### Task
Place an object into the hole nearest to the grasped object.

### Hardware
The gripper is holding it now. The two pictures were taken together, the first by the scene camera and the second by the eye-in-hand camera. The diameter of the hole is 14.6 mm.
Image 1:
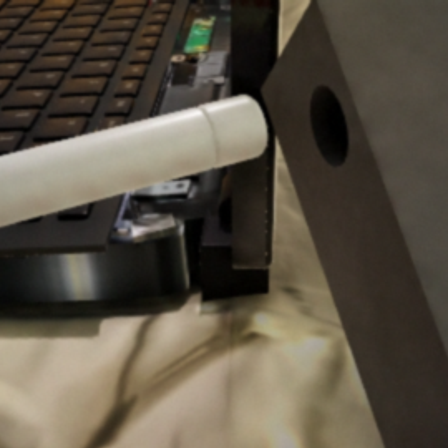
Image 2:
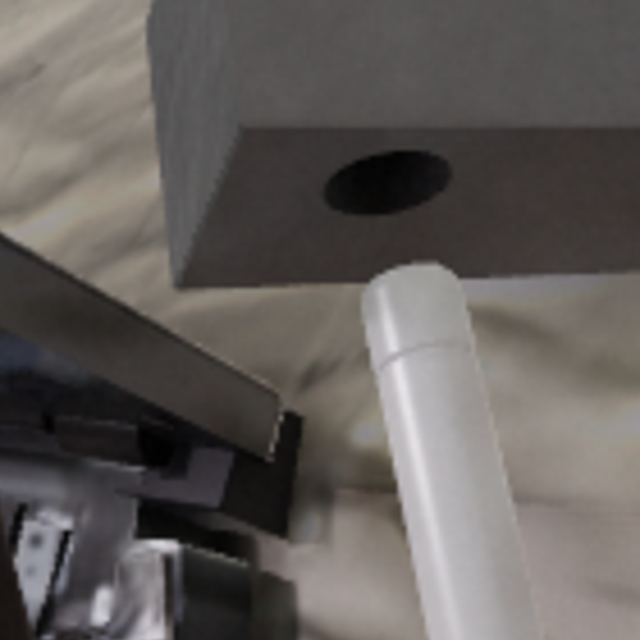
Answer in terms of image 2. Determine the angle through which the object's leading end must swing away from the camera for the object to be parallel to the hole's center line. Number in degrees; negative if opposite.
1
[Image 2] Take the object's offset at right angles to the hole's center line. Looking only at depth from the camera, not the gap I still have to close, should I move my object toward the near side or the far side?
Toward the far side.
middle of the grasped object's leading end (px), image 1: (258, 123)
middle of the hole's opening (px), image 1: (328, 126)
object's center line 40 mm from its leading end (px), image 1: (19, 186)
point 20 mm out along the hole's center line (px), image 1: (222, 151)
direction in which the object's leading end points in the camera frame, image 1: [0.92, -0.28, 0.28]
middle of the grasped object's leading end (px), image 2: (407, 279)
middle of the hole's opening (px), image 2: (387, 184)
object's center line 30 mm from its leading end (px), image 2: (471, 569)
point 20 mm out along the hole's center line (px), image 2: (420, 350)
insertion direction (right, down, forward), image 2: [-0.20, -0.82, 0.54]
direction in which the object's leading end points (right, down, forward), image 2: [-0.22, -0.82, 0.52]
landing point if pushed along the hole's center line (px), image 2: (384, 163)
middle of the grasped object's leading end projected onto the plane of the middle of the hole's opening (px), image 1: (333, 106)
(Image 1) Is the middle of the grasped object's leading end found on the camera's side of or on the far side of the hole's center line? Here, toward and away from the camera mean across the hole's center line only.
camera's side
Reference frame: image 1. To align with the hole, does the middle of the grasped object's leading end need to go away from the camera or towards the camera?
away
